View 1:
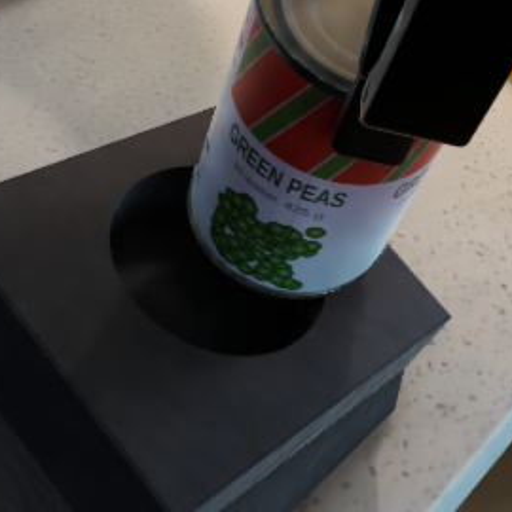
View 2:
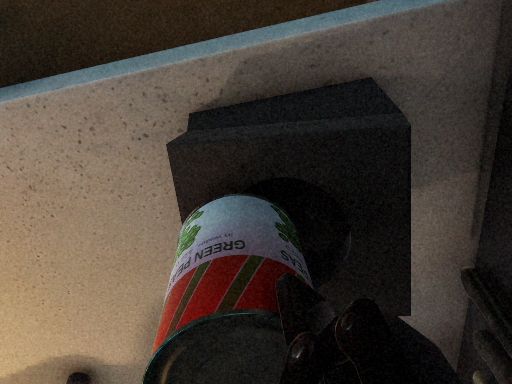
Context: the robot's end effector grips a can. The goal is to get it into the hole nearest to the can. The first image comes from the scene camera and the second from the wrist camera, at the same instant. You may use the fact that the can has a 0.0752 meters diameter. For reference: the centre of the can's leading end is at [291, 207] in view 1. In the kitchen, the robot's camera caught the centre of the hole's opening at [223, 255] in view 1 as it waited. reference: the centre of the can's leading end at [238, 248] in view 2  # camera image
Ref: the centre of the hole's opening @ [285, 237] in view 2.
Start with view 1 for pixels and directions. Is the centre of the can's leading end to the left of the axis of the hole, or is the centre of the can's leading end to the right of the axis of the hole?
right
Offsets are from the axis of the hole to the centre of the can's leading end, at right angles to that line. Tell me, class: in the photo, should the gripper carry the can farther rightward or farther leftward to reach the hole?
It should carry it farther leftward.
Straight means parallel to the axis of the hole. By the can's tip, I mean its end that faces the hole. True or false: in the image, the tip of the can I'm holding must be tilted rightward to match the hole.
False
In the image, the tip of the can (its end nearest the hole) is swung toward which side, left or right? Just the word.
right
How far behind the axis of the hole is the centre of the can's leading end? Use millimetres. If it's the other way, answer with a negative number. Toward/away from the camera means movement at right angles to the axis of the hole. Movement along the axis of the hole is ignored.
25.9
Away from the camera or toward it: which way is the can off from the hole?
away
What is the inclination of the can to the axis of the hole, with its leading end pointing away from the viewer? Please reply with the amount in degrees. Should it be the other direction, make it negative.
13
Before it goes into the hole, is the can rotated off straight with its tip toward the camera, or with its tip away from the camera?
It's rotated with its tip away from the camera.
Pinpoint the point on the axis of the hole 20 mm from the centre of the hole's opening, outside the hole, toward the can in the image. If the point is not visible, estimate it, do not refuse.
[247, 221]
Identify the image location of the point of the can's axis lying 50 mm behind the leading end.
[327, 127]
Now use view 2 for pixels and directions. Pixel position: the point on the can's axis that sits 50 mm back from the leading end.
[240, 296]
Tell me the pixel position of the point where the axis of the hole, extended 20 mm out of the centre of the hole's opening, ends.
[281, 253]
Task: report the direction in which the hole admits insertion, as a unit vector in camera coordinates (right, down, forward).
[0.20, -0.35, 0.91]
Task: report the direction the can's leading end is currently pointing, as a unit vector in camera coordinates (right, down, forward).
[-0.05, -0.37, 0.93]
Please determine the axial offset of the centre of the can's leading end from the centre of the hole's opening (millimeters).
12.9 mm
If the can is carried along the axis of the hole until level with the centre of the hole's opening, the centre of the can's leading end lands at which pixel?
[243, 238]
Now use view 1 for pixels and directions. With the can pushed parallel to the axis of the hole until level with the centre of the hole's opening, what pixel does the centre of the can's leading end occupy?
[276, 227]
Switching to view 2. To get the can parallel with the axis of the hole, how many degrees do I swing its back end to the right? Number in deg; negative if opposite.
-14
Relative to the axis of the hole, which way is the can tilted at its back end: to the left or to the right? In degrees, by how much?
right, 14°
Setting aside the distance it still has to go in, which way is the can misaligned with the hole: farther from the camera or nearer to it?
Farther
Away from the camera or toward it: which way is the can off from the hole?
away
